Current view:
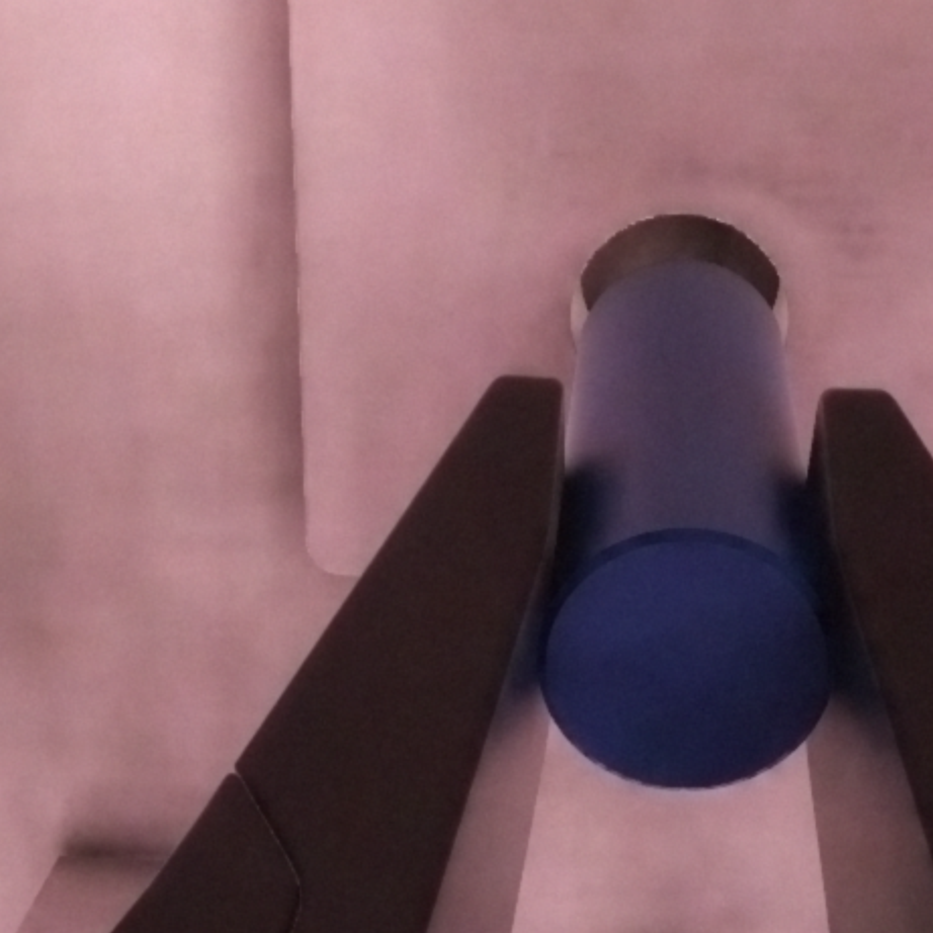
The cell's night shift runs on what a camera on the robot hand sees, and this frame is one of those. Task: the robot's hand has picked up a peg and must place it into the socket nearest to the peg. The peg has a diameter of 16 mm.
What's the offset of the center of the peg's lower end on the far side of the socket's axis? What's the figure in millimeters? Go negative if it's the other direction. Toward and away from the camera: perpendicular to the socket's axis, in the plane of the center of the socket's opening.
1.8

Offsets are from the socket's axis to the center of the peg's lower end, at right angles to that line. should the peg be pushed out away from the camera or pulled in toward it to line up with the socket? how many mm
pulled in toward the camera, 1.8 mm

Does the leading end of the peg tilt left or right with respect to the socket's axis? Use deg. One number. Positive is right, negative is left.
-1

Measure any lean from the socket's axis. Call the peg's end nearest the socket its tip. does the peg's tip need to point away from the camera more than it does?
yes

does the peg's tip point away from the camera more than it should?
no
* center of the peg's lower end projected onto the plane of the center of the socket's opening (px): [680, 343]
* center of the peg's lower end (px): [680, 355]

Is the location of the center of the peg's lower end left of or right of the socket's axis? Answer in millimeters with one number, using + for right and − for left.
0.1
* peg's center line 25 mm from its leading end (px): [682, 481]
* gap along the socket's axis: 3.3 mm
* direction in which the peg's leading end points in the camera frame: [0.04, -0.40, 0.92]
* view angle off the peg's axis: 19°
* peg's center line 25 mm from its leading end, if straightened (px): [679, 471]
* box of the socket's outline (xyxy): [571, 214, 788, 423]
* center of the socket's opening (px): [679, 321]
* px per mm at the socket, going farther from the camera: 12.1
